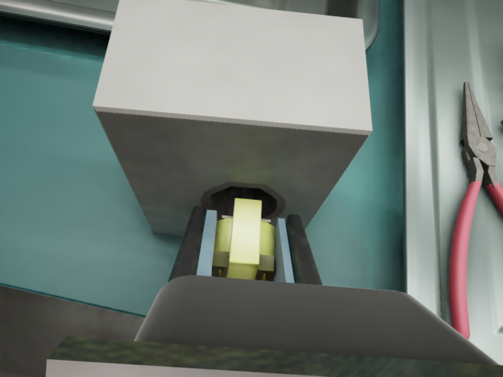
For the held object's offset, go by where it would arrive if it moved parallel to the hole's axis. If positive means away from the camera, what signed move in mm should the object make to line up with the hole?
+2.7 mm
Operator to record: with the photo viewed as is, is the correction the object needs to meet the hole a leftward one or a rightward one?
Leftward
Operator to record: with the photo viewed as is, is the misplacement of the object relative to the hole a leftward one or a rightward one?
Rightward
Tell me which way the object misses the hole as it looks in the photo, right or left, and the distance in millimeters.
Right, 1.0 millimeters
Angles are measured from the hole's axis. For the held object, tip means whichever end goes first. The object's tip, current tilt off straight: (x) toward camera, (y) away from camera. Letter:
y
